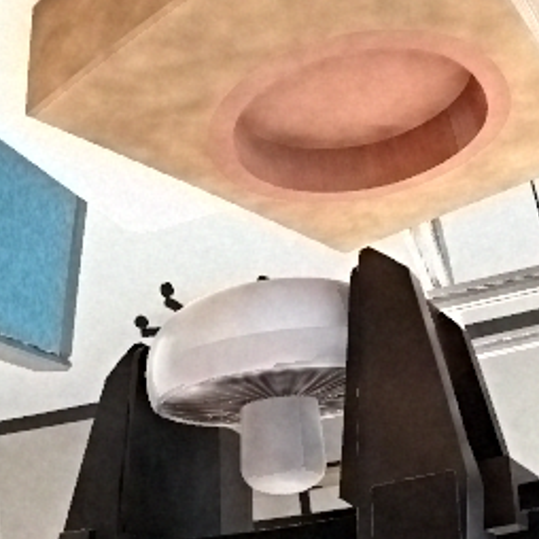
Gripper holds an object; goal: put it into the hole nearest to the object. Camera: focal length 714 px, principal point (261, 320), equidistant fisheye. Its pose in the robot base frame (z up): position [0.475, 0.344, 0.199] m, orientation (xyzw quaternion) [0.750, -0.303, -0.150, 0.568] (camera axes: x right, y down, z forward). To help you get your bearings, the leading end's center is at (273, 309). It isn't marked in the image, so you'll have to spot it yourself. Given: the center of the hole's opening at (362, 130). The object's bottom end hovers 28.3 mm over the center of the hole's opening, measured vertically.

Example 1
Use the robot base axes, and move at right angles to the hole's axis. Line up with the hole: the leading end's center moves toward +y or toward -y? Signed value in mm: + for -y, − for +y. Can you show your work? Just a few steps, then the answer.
Move to the right ≈ 21.5 mm, along [0.86, -0.51, 0.00]
Move further from the camera ≈ -9.2 mm, along [-0.51, -0.86, 0.00]
y: 21.5 × -0.51 + -9.2 × -0.86 = -3.1 mm
Answer: 3.1

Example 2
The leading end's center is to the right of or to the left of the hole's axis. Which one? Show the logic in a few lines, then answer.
Leading end at (273, 309), hole at (362, 130)
Gap along the axis ≈ 28.3 mm
Pushed straight in, it lands at (255, 173)
Its miss has a component of 113.2 px to the left
Scale that way ≈ 5.28 px/mm
Offset = 113.2 / 5.28 = 21.4 mm
Answer: left

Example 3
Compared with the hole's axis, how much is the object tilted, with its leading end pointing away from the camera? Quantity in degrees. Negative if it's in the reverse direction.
1

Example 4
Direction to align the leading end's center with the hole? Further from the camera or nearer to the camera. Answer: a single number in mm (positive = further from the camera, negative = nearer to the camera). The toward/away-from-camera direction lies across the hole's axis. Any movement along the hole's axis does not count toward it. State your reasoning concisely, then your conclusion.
Leading end at (273, 309), hole at (362, 130)
Gap along the axis ≈ 28.3 mm
Pushed straight in, it lands at (255, 173)
Its miss has a component of 24.6 px further from the camera
Scale that way ≈ 2.68 px/mm
Offset = 24.6 / 2.68 = 9.2 mm
Answer: -9.2

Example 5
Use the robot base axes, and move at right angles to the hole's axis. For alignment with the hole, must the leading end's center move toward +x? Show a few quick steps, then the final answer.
Move to the right ≈ 21.5 mm, along [0.86, -0.51, 0.00]
Move further from the camera ≈ -9.2 mm, along [-0.51, -0.86, 0.00]
x: 21.5 × 0.86 + -9.2 × -0.51 = 23.2 mm
Answer: yes

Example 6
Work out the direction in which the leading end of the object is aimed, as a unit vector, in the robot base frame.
[0.00, -0.02, -1.00]

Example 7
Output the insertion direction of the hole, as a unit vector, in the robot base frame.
[0.00, 0.00, -1.00]

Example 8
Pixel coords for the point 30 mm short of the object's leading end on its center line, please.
(293, 474)

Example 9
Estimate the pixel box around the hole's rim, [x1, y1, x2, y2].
[232, 47, 487, 192]

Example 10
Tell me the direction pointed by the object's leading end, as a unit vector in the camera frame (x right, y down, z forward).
[-0.11, -0.94, 0.33]
